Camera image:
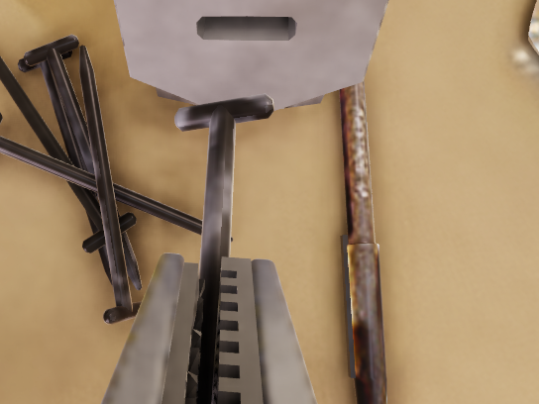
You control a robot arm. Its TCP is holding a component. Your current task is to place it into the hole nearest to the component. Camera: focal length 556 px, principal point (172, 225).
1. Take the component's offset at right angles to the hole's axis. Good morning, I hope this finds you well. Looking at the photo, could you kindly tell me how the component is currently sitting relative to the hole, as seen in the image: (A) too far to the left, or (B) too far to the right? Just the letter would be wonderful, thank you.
A
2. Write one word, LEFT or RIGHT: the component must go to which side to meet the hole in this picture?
RIGHT
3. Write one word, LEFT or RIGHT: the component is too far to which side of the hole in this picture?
LEFT
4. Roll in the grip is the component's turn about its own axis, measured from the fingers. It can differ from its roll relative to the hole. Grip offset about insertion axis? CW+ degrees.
-19°
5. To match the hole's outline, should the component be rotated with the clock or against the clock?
with
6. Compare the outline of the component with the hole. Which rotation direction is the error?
Counterclockwise
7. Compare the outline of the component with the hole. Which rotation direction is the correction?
Clockwise
